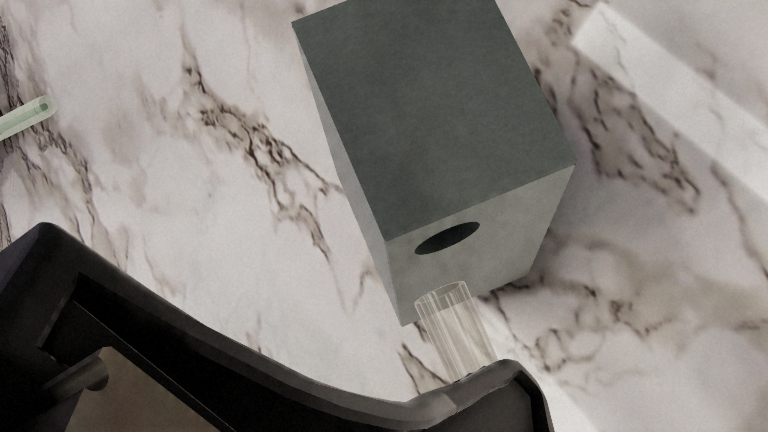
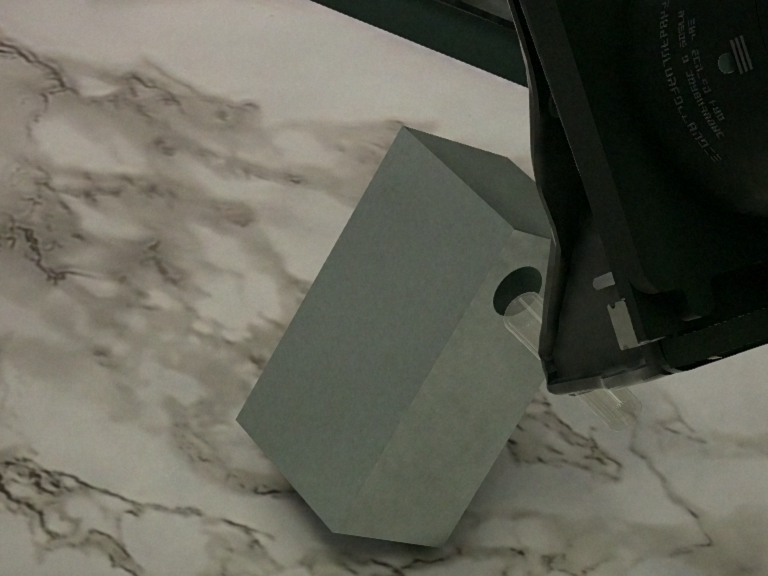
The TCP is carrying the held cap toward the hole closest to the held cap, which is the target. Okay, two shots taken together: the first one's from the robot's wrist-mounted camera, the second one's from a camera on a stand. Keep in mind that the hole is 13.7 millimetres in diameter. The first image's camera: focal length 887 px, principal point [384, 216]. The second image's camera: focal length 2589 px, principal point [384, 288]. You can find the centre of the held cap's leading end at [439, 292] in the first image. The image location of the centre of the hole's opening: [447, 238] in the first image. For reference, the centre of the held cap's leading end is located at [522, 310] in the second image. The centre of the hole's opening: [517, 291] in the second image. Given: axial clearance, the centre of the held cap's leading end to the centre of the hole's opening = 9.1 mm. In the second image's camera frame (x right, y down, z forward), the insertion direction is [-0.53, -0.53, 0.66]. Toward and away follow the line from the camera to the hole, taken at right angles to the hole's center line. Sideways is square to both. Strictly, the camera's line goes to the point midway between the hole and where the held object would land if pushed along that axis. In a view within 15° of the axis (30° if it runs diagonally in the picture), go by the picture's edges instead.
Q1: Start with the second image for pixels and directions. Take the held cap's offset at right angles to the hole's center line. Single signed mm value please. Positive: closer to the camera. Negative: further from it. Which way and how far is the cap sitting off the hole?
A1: 5.1
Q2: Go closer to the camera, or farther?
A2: Farther.
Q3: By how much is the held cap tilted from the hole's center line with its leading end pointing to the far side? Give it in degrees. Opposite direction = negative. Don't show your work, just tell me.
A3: -0.9
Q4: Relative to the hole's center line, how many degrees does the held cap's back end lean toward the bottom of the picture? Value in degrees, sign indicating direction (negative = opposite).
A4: 1.2
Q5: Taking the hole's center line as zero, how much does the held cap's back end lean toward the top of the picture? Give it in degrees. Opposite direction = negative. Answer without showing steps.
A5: -1.2
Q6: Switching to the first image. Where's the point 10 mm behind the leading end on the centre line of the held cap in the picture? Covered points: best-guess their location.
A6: [460, 340]
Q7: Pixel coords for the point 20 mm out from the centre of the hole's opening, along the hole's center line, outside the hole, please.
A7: [490, 333]
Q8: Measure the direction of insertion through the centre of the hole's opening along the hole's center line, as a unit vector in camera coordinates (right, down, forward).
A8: [-0.38, -0.88, 0.29]
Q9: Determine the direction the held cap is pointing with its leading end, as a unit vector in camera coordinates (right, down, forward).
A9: [-0.39, -0.88, 0.27]
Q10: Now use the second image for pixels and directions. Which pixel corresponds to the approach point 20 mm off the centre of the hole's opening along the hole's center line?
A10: [567, 338]
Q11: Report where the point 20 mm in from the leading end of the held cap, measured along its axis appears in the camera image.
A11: [572, 360]
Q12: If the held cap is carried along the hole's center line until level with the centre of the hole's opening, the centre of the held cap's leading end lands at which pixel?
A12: [500, 289]
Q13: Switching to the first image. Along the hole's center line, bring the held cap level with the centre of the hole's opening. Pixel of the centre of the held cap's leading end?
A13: [420, 250]
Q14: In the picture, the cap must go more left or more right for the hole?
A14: More right
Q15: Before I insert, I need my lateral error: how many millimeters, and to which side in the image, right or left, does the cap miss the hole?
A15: 5.6 mm, left
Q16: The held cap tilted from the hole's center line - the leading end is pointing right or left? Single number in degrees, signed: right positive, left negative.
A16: -0.2
